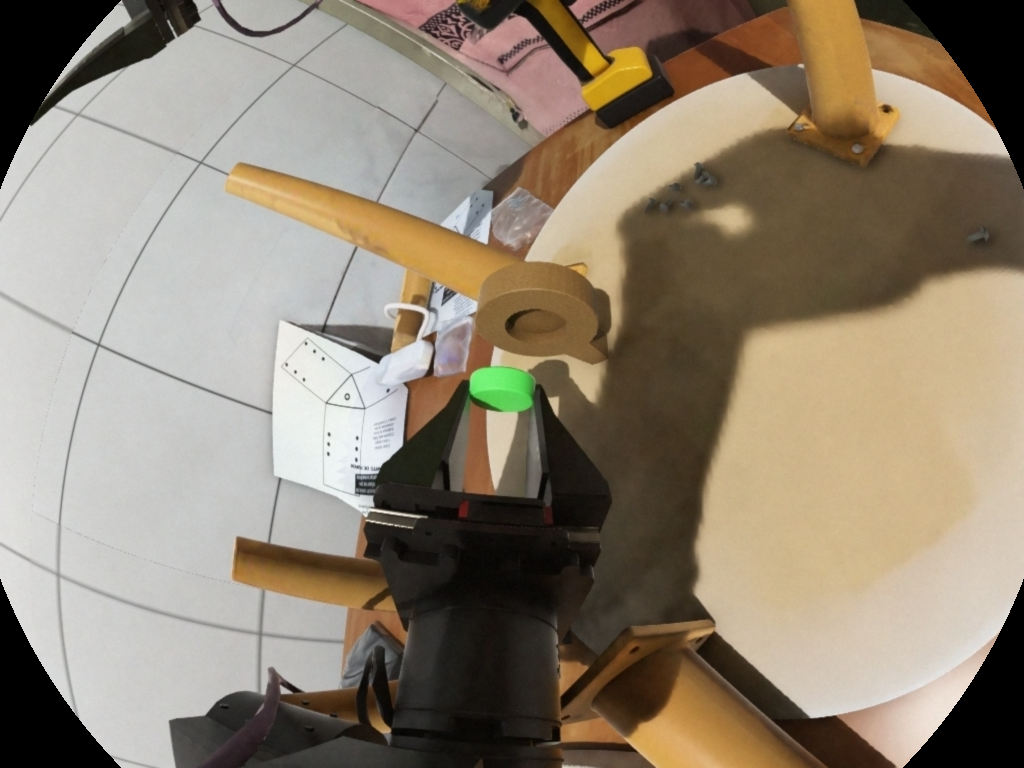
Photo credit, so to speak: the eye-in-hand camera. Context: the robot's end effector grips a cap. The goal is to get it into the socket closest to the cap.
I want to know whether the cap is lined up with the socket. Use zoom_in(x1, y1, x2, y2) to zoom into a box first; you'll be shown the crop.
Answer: zoom_in(400, 270, 580, 450)
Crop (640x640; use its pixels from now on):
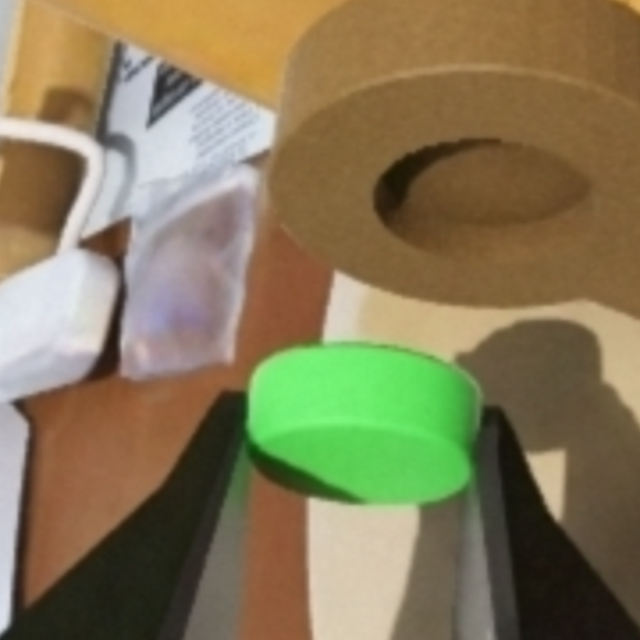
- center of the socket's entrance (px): (485, 205)
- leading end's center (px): (366, 393)
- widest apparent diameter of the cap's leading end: 230 px
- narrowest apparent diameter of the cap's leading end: 92 px
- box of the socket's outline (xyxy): [373, 139, 599, 263]
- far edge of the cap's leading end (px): (367, 436)
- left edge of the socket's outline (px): (372, 198)
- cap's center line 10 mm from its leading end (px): (361, 458)
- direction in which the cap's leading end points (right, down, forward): [0.06, -0.92, 0.39]
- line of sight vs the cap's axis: 66.3°
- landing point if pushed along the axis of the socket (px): (382, 210)
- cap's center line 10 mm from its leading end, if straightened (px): (360, 457)
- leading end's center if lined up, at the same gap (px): (477, 390)

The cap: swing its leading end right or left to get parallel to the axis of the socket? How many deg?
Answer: 0.2° right

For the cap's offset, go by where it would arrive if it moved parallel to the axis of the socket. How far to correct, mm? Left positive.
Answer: -15.7 mm

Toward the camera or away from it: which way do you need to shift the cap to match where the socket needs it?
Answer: Toward

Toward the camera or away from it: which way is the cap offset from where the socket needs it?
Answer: Away
